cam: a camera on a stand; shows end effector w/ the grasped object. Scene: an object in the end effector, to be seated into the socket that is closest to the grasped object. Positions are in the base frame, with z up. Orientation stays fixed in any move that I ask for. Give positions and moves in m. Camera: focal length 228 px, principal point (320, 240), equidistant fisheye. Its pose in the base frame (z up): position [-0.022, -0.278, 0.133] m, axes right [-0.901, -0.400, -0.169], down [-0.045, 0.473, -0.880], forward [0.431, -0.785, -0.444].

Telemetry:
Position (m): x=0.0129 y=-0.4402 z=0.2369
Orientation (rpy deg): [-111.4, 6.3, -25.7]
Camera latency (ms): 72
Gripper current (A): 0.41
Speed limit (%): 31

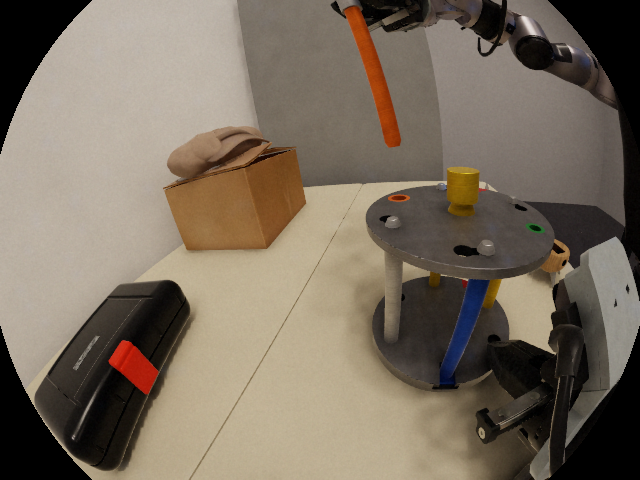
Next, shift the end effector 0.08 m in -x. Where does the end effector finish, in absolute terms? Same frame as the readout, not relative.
x=-0.0671 y=-0.4402 z=0.2369
